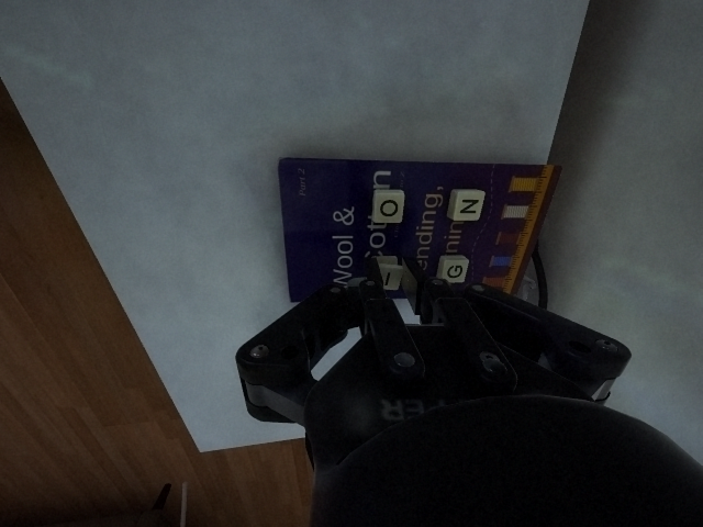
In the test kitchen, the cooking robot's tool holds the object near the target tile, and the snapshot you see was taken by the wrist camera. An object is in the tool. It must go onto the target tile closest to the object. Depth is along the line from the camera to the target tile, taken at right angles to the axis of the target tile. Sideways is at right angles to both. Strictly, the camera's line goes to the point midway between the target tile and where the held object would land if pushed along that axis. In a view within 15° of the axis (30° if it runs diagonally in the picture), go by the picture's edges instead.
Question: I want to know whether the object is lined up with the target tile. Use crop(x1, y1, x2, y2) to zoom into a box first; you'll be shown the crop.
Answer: crop(330, 230, 440, 340)
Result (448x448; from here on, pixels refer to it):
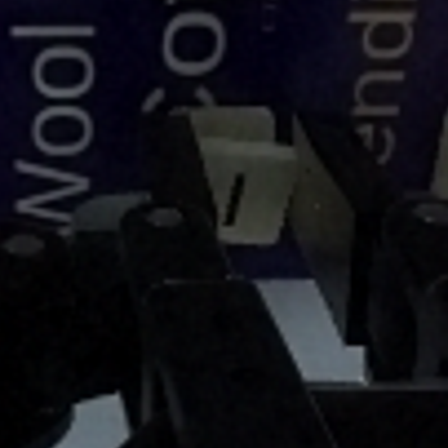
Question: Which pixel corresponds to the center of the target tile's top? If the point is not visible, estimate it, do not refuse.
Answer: (220, 165)
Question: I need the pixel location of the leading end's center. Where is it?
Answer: (230, 185)
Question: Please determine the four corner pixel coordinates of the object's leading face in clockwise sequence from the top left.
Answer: (186, 134), (297, 145), (272, 233), (166, 223)
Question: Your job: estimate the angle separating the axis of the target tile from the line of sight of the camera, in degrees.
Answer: 29.8°
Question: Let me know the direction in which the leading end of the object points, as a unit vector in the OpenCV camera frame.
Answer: [-0.02, -0.55, 0.83]
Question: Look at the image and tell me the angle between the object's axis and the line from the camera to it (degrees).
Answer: 37.4°
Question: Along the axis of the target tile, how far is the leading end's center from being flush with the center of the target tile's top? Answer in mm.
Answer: 8.3 mm
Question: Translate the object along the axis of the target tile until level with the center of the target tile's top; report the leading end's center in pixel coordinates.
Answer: (219, 164)
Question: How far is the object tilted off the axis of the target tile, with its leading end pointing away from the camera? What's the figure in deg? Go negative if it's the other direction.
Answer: -5.5
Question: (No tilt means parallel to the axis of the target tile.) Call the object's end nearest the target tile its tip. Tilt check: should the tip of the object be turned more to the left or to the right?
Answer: left
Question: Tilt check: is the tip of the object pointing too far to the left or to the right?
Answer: right
